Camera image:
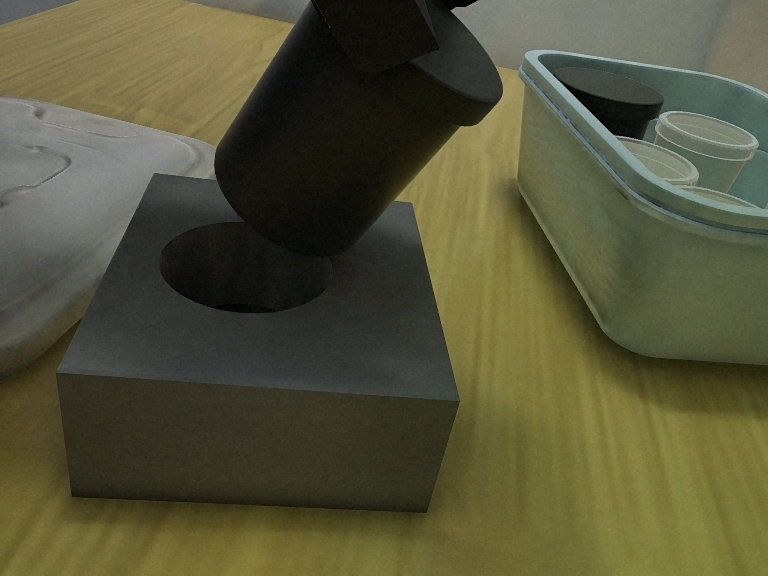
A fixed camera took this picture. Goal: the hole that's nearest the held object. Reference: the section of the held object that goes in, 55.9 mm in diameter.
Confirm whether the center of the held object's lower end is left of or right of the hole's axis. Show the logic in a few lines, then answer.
Leading end at (287, 196), hole at (248, 263)
Gap along the axis ≈ 19.1 mm
Pushed straight in, it lands at (282, 244)
Its miss has a component of 32.9 px right
Scale that way ≈ 2.94 px/mm
Offset = 32.9 / 2.94 = 11.2 mm
So: right
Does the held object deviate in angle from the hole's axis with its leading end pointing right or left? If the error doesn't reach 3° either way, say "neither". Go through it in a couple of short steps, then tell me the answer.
Leading end at (287, 196)
50 mm back along its center line: (371, 85)
If it were straight, that would be at (301, 46)
The difference has a component of 71.9 px right
At about 3.35 px/mm, that's 71.9 / 3.35 = 21.5 mm
Its tail end leans asin(21.5 / 50) = 25° that way, so its leading end points left
So: left
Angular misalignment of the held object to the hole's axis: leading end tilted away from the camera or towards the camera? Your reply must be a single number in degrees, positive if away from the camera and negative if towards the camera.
12
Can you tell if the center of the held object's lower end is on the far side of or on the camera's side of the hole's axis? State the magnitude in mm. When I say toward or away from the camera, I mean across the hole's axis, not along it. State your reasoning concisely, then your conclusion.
Leading end at (287, 196), hole at (248, 263)
Gap along the axis ≈ 19.1 mm
Pushed straight in, it lands at (282, 244)
Its miss has a component of 21.3 px away from the camera
Scale that way ≈ 1.5 px/mm
Offset = 21.3 / 1.5 = 14.2 mm
So: far side, 14.2 mm
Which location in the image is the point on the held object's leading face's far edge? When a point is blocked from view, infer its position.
(295, 152)
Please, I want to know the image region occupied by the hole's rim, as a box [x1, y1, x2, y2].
[159, 221, 332, 313]
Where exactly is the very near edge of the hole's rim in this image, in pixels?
(242, 312)
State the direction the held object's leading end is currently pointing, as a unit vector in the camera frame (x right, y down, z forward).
[-0.58, 0.59, 0.56]
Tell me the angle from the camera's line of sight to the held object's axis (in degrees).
56°
